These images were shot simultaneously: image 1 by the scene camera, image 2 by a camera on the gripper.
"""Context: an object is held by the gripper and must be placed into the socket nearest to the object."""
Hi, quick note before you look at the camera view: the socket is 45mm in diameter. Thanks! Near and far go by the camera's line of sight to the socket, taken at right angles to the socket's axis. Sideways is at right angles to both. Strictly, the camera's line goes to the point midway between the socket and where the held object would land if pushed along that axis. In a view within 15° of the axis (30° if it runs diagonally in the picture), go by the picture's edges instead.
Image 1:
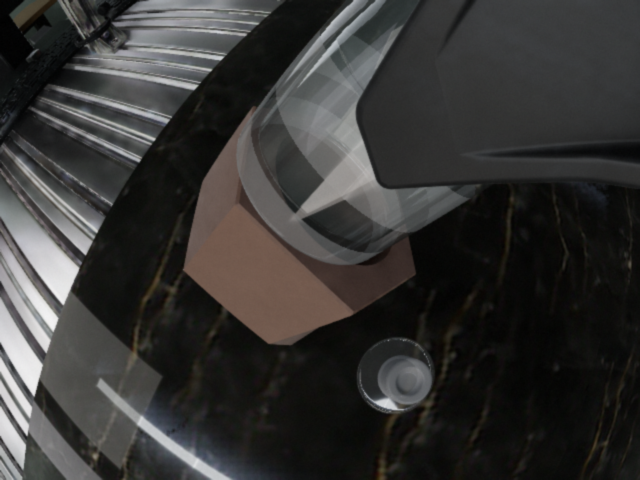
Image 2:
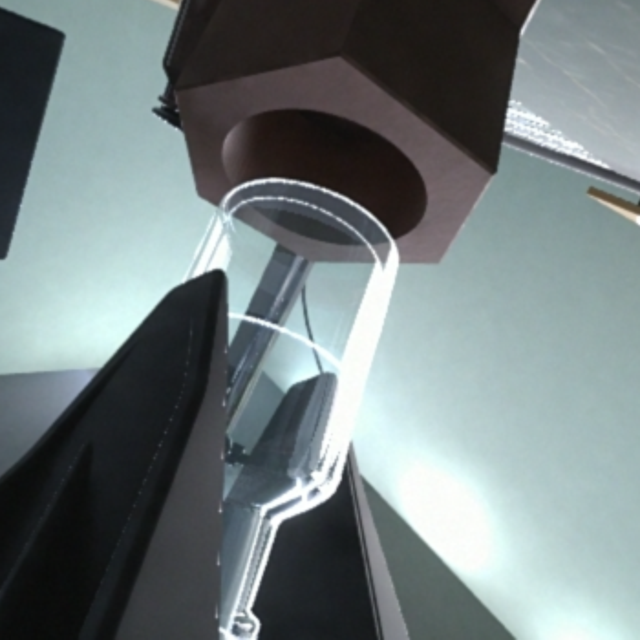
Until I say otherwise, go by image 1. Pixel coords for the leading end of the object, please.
[312, 186]

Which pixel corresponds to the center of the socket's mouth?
[342, 192]

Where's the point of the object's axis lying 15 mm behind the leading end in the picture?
[354, 149]

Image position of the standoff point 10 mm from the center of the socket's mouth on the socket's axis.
[366, 173]

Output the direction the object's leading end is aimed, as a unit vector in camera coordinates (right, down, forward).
[-0.62, 0.44, 0.65]

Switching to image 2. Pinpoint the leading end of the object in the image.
[309, 233]

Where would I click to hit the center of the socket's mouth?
[321, 187]

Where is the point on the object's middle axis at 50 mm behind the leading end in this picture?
[233, 440]

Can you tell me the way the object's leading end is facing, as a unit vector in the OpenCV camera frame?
[0.31, -0.85, 0.42]

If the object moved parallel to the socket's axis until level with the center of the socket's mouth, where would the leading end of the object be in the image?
[313, 222]

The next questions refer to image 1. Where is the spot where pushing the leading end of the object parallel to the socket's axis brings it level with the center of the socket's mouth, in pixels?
[305, 193]

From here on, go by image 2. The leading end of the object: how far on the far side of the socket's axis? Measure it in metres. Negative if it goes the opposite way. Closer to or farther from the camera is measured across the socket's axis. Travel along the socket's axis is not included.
0.0149

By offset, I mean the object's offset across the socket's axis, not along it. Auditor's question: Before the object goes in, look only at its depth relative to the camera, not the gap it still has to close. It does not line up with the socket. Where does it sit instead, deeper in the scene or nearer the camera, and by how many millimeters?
Deeper in the scene, 14.9 mm

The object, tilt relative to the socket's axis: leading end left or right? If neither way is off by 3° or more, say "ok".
ok
